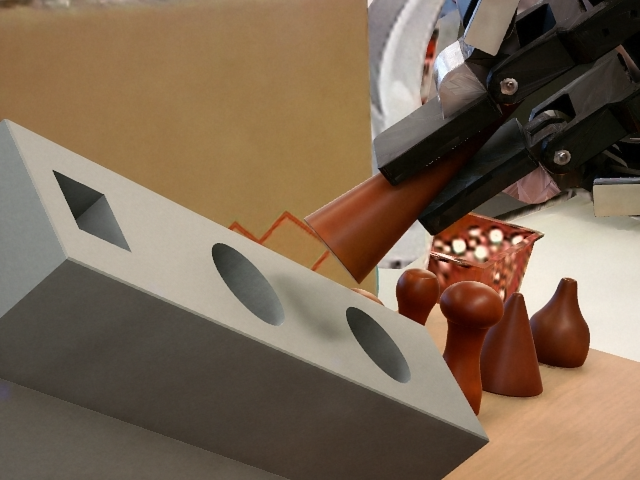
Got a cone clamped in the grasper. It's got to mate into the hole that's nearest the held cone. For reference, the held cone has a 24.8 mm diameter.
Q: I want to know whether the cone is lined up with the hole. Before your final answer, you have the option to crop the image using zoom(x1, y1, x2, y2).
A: zoom(150, 60, 500, 410)
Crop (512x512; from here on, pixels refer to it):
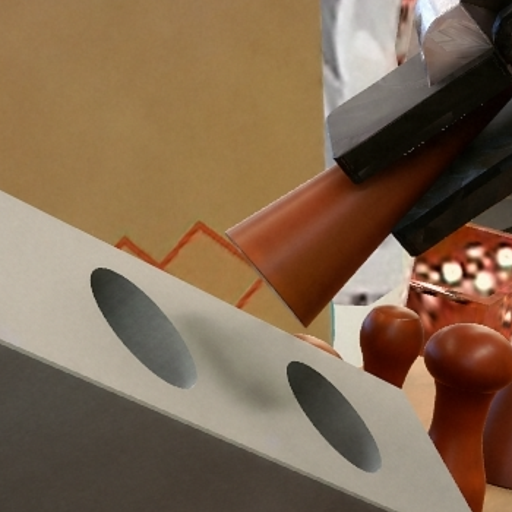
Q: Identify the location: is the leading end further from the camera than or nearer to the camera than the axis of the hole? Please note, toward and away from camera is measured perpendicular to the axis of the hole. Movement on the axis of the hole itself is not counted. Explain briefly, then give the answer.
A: Leading end at [264, 280], hole at [144, 327]
Gap along the axis ≈ 19.5 mm
Pushed straight in, it lands at [193, 341]
Its miss has a component of 28.5 px further from the camera
Scale that way ≈ 1.67 px/mm
Offset = 28.5 / 1.67 = 17.1 mm
Final answer: Further
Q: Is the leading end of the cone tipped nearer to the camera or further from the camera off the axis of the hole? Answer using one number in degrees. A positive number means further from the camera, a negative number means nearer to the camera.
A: -18
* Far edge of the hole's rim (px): [163, 312]
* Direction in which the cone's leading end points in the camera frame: [-0.77, 0.64, -0.02]
